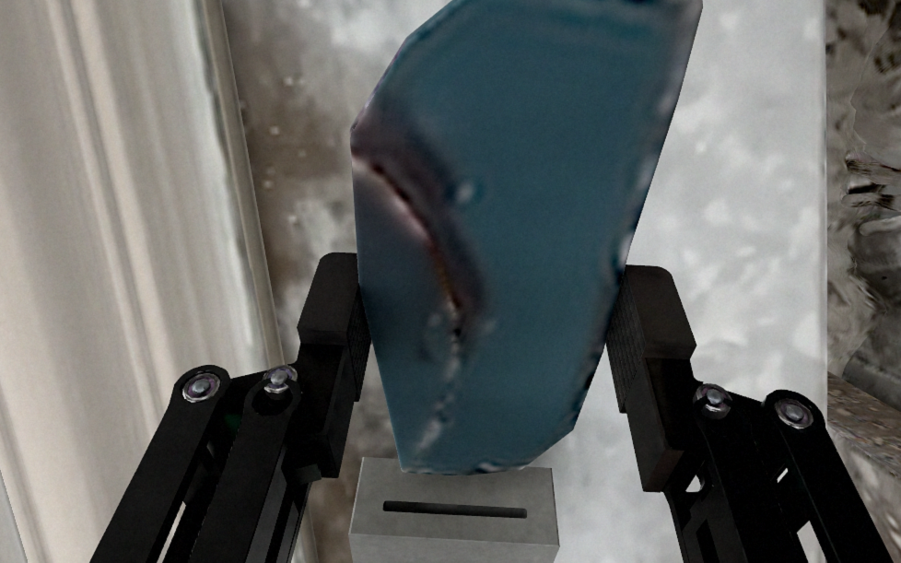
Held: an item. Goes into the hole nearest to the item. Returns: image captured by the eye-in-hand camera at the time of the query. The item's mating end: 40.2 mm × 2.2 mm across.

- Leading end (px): (477, 472)
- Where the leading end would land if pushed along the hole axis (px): (468, 527)
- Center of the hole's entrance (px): (455, 509)
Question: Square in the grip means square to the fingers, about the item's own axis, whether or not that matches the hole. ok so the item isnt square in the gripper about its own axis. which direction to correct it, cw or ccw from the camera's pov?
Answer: cw
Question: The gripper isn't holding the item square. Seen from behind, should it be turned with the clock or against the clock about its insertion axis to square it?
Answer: It should be turned with the clock.
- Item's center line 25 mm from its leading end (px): (486, 411)
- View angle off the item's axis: 29.6 degrees
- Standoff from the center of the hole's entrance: 0.0297 m
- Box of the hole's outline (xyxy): [383, 500, 527, 518]
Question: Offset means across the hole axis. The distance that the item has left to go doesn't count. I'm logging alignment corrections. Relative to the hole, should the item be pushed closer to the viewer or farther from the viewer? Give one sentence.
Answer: It should be pushed farther from the viewer.
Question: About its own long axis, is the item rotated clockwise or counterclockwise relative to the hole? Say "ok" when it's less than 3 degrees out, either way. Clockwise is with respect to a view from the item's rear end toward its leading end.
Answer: Counterclockwise
